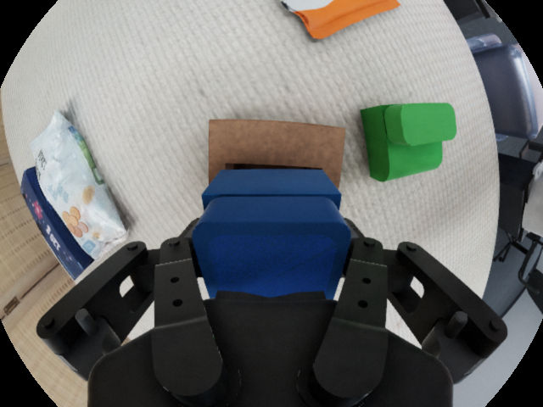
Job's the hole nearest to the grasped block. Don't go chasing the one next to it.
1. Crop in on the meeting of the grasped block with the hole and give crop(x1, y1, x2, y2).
crop(180, 110, 370, 300)
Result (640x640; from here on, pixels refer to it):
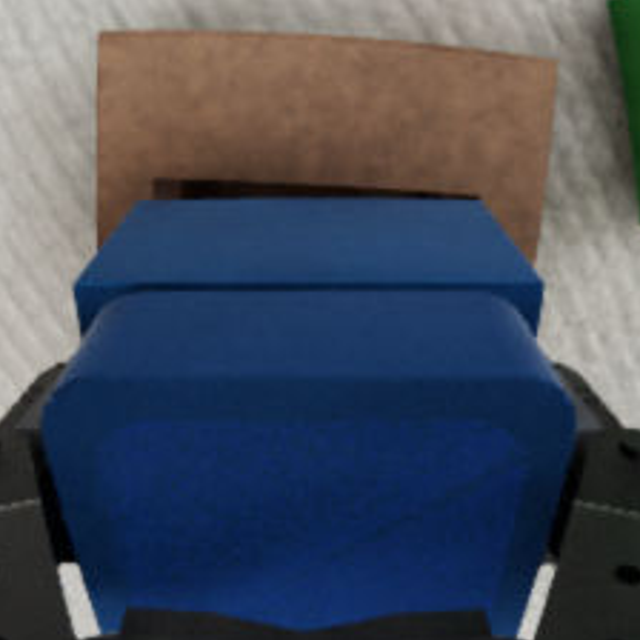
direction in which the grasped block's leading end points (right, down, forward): [0.00, -0.44, 0.90]

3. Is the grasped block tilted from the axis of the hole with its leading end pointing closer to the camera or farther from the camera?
closer

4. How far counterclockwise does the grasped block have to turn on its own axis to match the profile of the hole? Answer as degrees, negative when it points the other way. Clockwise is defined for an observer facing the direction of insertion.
-3
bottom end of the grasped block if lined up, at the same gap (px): (309, 354)
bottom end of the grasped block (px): (309, 352)

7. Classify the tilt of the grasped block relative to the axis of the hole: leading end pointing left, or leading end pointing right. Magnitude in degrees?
right, 1°
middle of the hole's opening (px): (308, 340)
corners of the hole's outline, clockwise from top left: (152, 178), (480, 196), (440, 477), (158, 465)
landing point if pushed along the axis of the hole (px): (308, 339)
